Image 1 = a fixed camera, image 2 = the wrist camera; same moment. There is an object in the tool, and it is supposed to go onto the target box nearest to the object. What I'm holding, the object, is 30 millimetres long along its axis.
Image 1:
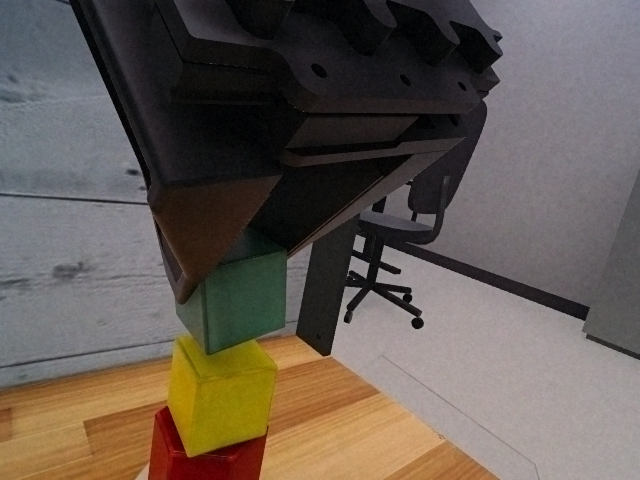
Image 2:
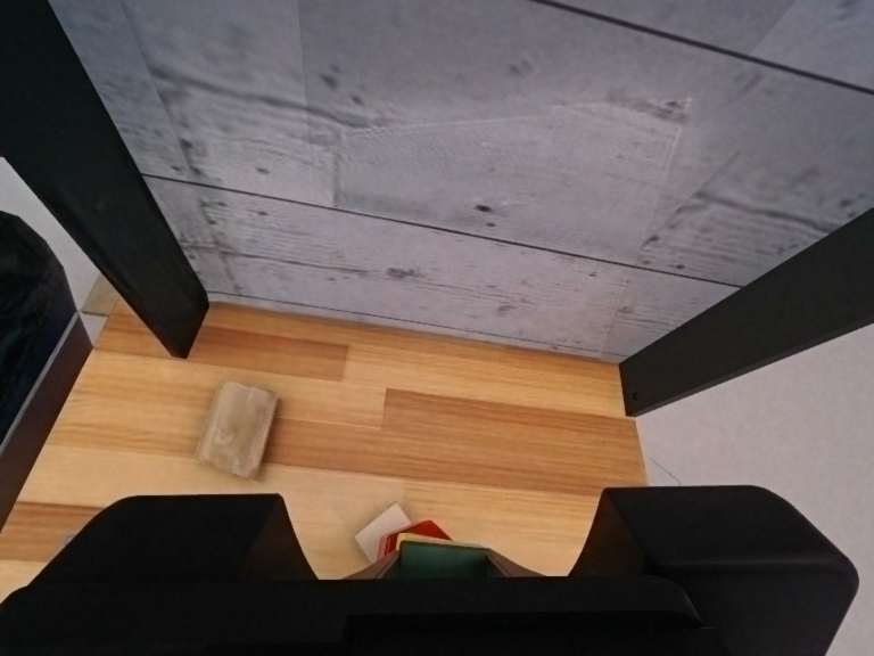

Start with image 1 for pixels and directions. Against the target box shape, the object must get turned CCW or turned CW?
CW
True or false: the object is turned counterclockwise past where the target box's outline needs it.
True
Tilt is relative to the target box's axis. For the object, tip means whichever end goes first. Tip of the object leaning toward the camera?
No
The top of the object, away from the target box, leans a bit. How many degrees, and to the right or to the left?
9° to the left
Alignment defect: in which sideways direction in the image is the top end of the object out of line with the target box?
Left
